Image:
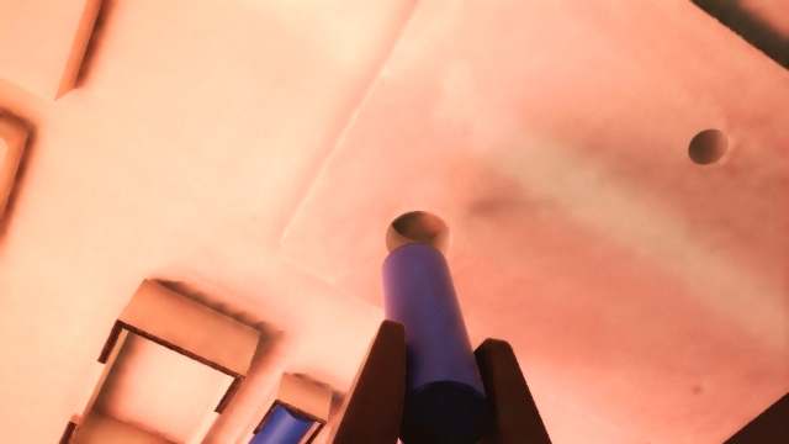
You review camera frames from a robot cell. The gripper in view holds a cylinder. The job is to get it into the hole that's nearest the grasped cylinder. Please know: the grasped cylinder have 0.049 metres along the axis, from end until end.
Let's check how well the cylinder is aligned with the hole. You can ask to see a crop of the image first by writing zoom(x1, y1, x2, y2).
zoom(230, 44, 630, 444)
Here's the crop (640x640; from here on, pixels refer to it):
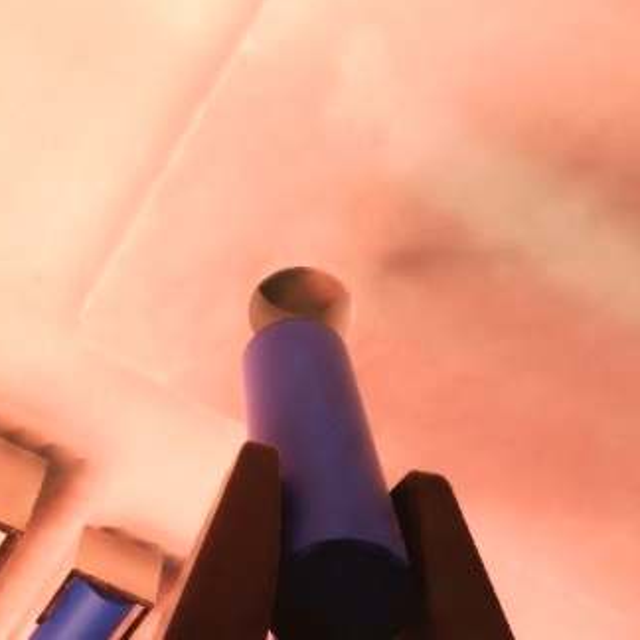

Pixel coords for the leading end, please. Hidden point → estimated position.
[295, 364]

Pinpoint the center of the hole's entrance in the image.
[301, 313]

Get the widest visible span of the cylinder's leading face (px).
109 px

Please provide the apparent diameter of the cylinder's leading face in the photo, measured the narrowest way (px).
94 px

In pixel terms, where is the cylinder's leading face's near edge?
[295, 315]

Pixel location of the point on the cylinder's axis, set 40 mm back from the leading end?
[328, 544]

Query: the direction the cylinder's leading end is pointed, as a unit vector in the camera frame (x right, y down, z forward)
[-0.06, -0.42, 0.91]

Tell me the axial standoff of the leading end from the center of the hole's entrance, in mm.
19.9 mm

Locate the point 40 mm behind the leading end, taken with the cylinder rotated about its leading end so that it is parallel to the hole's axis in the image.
[288, 570]

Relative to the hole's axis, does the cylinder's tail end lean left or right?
Right

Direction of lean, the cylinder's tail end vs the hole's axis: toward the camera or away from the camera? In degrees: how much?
Toward, 5°

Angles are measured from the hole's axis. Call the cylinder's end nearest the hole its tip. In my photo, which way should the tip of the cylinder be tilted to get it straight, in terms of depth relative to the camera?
Toward the camera

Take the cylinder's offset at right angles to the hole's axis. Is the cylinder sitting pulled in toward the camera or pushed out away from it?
Pulled in toward the camera, 3.6 mm.

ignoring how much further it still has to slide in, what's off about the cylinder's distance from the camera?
it's too close
